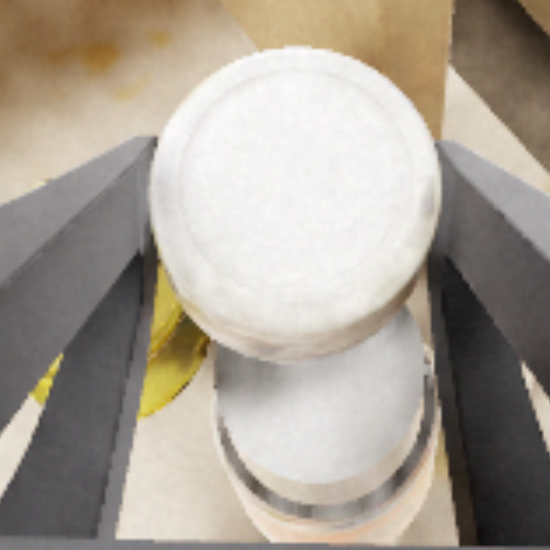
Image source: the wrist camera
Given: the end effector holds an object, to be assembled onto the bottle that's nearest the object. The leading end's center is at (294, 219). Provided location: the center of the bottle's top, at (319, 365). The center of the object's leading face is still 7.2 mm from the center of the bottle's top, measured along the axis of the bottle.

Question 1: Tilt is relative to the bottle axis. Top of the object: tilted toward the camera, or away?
Toward

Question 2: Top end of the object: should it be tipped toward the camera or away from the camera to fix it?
away

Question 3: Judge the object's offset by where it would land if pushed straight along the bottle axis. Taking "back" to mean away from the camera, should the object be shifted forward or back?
forward

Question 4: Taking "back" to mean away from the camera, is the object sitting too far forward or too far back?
too far back

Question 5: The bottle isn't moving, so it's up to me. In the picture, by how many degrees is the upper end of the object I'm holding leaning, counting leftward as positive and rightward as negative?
-4°
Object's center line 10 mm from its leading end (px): (294, 189)
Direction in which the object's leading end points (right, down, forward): [-0.01, 0.49, 0.87]
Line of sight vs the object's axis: 18°
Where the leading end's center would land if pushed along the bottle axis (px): (298, 244)
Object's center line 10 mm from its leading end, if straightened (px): (286, 180)
